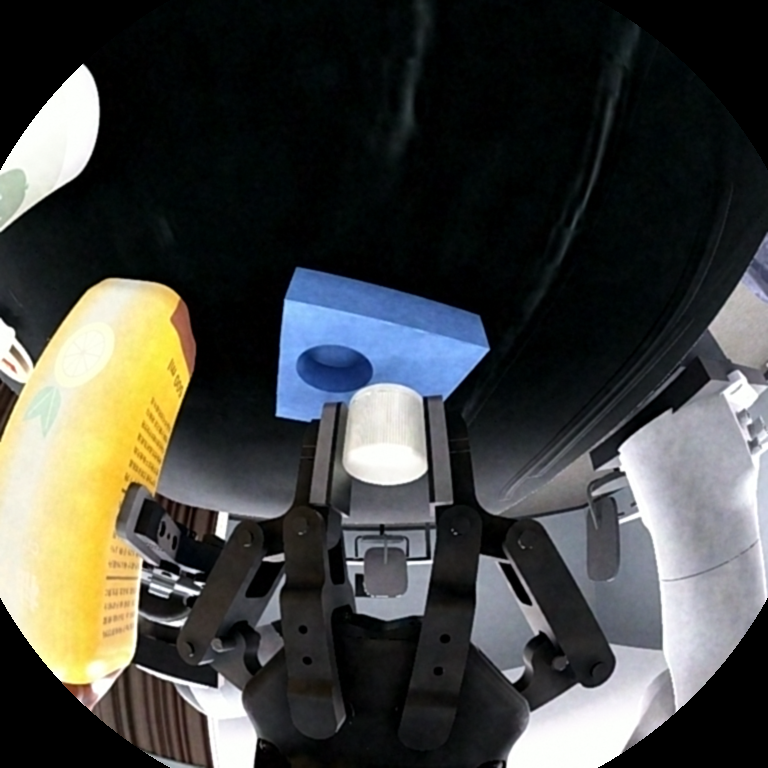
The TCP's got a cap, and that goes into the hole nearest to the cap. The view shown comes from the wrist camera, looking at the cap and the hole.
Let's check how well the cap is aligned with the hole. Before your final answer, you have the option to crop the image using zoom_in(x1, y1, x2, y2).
zoom_in(250, 270, 530, 550)
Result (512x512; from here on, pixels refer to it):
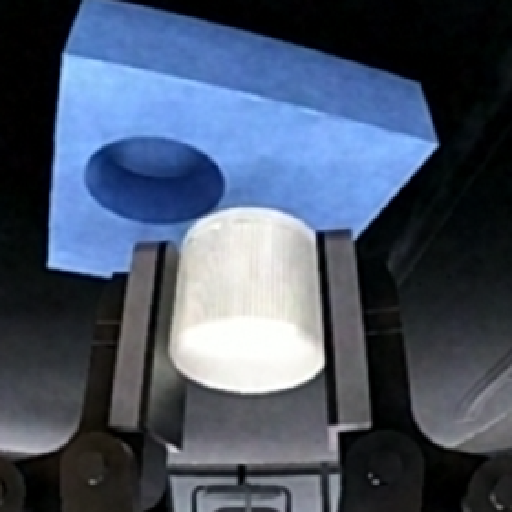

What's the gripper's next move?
Tilt the cap's tail end 3° right and 7° to the far side, pivoting on its leading end. Shift the cap 21.9 mm left. Then push it straight in.
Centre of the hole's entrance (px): (153, 184)
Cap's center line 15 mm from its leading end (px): (249, 315)
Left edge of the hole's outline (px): (84, 181)
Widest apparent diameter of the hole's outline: 142 px
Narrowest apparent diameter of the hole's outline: 87 px
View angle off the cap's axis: 52°
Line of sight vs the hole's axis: 53°
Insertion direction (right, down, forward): [0.00, -0.82, 0.58]

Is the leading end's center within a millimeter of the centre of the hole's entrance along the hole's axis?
No
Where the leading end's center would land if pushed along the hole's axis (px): (250, 188)
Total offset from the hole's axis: 21.9 mm
